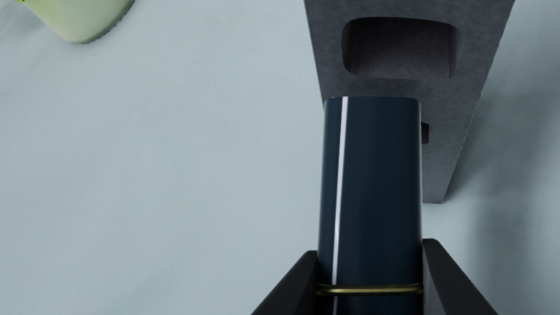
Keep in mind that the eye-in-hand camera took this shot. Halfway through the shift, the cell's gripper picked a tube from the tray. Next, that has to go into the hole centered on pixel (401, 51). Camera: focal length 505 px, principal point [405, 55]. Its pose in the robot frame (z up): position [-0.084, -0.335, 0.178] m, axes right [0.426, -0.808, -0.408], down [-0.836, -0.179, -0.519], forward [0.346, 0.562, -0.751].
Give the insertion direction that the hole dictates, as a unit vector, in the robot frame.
[0.90, 0.43, 0.00]
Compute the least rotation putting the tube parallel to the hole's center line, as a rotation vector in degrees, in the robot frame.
[-6, 13, 4]
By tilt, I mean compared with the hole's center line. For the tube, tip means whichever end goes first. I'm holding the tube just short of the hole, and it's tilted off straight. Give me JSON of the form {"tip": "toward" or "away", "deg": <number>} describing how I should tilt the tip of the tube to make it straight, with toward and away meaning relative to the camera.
{"tip": "away", "deg": 14}
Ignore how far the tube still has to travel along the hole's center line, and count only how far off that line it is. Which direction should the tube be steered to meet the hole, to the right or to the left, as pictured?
It should be steered to the right.
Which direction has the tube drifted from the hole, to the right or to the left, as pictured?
It has drifted to the left.
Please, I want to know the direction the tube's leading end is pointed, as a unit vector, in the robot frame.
[0.90, 0.36, 0.25]
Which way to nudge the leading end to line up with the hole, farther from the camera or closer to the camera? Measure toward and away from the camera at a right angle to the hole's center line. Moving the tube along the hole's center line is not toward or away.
closer
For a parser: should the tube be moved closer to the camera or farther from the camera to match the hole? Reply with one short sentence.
It should be moved closer to the camera.
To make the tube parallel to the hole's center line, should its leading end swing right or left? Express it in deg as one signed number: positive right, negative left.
4
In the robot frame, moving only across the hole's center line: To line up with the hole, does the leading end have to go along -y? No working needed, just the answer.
yes
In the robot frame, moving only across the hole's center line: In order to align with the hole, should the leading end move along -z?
no
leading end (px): [373, 105]
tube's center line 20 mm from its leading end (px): [371, 197]
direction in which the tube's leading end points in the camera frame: [0.00, -0.95, 0.33]
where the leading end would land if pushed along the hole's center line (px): [375, 81]
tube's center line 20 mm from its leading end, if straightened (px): [365, 192]
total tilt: 15°
